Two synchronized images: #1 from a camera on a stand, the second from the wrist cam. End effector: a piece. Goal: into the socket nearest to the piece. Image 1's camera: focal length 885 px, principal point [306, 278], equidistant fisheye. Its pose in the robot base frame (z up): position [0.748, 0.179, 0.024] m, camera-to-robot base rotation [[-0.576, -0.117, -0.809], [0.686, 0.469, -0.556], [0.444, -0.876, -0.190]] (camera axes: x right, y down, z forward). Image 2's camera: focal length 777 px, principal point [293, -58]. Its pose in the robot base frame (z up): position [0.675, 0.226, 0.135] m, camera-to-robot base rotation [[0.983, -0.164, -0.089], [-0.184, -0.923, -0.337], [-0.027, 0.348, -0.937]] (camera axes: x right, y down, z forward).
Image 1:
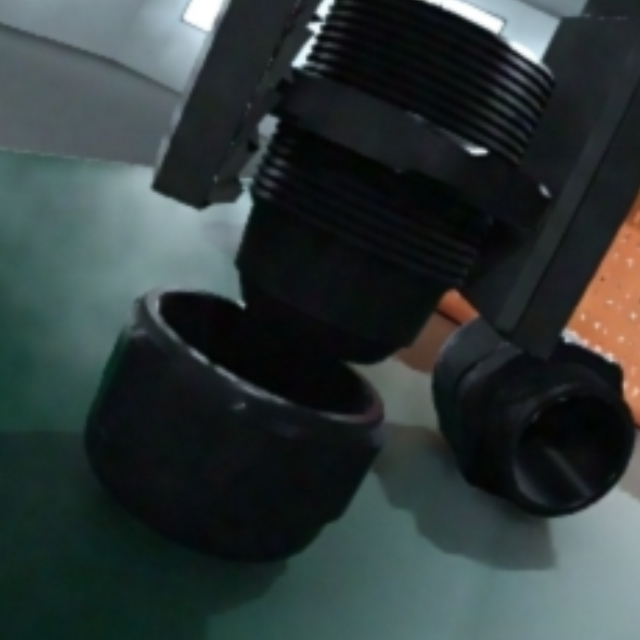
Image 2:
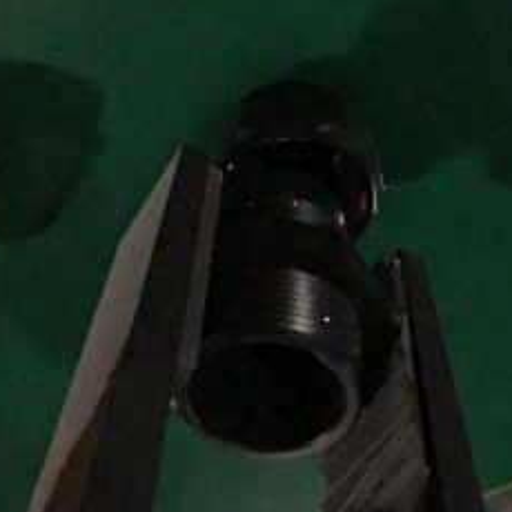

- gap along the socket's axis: 0.5 cm
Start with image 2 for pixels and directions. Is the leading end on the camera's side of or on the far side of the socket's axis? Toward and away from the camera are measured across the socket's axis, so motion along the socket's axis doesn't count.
camera's side
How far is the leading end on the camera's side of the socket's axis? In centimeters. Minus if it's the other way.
0.3
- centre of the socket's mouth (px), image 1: [266, 349]
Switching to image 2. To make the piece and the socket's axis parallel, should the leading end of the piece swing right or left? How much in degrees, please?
left, 0.3°
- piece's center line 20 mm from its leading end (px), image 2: [274, 277]
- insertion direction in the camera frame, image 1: [-0.44, 0.88, 0.19]
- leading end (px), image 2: [279, 205]
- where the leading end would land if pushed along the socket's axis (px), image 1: [293, 364]
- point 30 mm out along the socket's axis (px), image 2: [288, 305]
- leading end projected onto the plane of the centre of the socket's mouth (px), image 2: [280, 189]
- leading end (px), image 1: [310, 332]
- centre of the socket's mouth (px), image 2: [292, 202]
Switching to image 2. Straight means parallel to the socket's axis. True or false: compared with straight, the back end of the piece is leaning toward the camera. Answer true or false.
false
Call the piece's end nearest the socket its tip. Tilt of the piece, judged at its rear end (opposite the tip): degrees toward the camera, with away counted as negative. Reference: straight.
-3.6°
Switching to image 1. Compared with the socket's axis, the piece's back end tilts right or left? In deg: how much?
left, 2.2°
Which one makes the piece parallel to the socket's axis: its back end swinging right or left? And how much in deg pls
right, 2.2°
